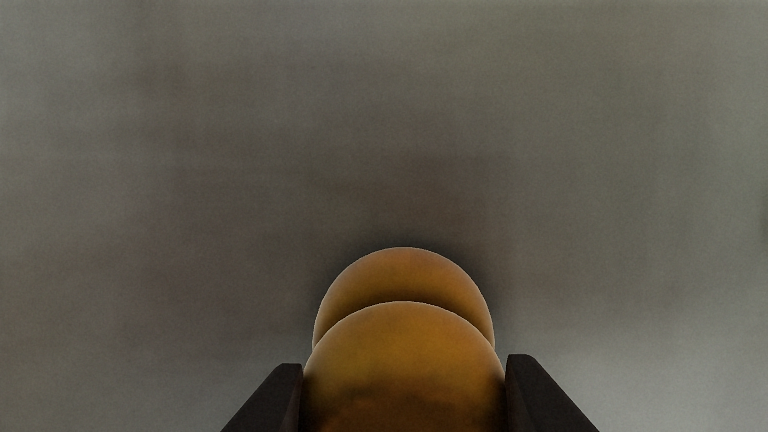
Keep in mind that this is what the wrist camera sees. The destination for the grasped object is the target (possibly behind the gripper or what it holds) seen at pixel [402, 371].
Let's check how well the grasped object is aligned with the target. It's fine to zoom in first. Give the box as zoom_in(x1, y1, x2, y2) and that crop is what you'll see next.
zoom_in(230, 122, 540, 432)
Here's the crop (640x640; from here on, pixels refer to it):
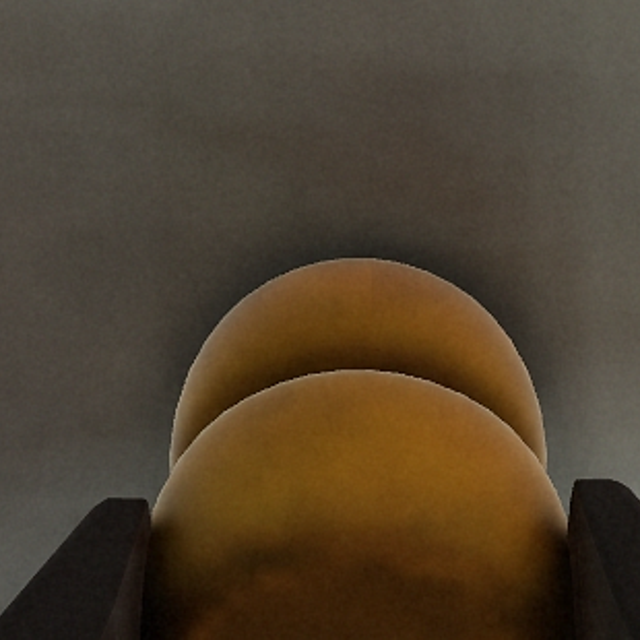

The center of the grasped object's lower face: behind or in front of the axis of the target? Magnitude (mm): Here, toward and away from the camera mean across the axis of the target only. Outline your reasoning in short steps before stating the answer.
Leading end at [358, 512], target at [356, 515]
Gap along the axis ≈ 5.1 mm
Pushed straight on, it lands at [359, 475]
Its miss has a component of 40.0 px toward the viewer
Scale that way ≈ 12.15 px/mm
Offset = 40.0 / 12.15 = 3.3 mm
=> In front, 3.3 mm

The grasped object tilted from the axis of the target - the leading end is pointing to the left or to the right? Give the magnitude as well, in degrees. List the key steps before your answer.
Leading end at [358, 512]
10 mm back along its center line: [358, 613]
If it were straight, that would be at [356, 595]
The difference has a component of 2.7 px to the right
At about 15.68 px/mm, that's 2.7 / 15.68 = 0.2 mm
Its rear end leans asin(0.2 / 10) = 1° that way, so its leading end points to the left
=> Left, 1°

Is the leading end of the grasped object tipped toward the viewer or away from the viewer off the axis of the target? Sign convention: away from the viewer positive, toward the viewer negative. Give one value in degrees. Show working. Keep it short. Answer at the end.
If it were straight, the grasped object would be seen about 31° from end-on
It's seen about 39° from end-on
Its rear end leans 39 - 31 = 8° away from the viewer, so its leading end points toward the viewer
=> -8
